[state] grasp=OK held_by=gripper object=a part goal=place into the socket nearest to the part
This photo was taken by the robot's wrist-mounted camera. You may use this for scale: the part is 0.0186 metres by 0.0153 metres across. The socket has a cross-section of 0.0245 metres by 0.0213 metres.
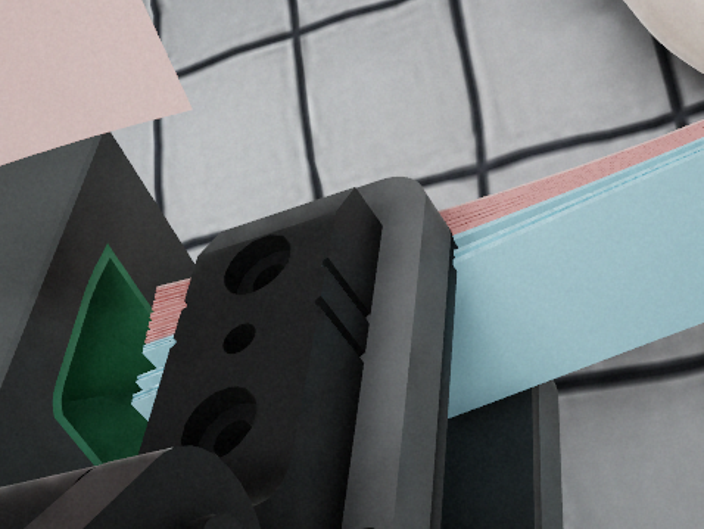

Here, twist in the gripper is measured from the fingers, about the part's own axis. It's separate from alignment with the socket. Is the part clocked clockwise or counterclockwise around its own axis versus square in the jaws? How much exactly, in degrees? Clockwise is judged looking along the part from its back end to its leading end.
0.4° clockwise
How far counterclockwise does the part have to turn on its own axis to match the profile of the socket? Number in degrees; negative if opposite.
+0.1
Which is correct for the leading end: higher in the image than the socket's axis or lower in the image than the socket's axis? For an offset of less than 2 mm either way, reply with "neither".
neither
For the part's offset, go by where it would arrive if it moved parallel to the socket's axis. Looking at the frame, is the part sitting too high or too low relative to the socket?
Too low
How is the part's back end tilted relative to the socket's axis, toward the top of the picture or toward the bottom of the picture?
Up
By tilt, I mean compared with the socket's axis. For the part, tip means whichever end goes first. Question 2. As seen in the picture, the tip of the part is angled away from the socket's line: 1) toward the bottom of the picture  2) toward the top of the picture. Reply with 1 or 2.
1
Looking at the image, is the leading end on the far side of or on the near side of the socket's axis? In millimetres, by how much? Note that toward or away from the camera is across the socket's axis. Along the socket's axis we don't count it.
3 mm to the near side
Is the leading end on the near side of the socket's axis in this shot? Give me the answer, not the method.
Yes
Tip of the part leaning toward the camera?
No
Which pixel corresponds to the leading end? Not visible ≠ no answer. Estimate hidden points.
(187, 392)
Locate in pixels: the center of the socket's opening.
(135, 394)
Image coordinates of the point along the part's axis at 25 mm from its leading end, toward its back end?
(395, 323)
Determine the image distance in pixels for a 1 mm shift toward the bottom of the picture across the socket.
9.0
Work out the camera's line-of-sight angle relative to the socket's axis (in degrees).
59.8
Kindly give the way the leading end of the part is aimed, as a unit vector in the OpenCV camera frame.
[-0.84, 0.35, 0.41]
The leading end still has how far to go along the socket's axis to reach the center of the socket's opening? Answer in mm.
8 mm
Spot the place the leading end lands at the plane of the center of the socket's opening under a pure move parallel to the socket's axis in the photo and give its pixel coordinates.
(124, 402)
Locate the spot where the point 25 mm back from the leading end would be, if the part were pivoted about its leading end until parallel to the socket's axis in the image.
(408, 358)
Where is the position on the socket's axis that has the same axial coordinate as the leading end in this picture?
(196, 384)
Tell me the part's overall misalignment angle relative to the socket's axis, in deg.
8.7
